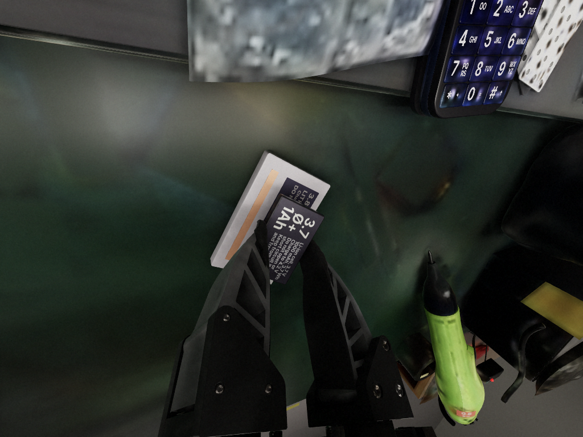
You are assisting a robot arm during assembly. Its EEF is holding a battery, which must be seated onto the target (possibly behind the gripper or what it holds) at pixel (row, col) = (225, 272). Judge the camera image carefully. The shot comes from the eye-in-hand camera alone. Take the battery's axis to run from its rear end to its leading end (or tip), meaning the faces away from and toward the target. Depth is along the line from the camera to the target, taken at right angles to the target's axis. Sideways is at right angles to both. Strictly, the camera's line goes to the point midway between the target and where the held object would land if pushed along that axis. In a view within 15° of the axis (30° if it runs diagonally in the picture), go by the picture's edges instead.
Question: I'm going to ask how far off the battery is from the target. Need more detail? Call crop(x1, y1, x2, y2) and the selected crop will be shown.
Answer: crop(100, 130, 360, 390)
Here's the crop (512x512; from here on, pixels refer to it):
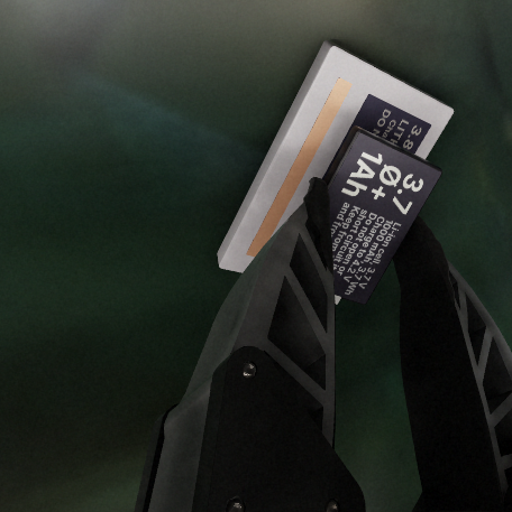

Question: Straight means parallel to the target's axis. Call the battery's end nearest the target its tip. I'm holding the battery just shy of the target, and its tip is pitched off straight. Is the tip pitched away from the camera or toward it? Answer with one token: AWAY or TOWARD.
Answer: AWAY

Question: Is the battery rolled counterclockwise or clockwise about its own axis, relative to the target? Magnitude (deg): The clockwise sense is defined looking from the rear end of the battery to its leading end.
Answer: clockwise, 1°

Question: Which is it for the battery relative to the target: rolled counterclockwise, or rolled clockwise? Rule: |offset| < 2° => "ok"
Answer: ok
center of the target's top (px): (339, 188)
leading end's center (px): (357, 217)
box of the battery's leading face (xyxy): [273, 123, 438, 298]
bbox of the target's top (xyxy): [216, 43, 457, 295]
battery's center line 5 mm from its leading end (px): (362, 224)
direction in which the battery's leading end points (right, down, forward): [-0.33, -0.35, 0.88]
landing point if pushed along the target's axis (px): (339, 188)
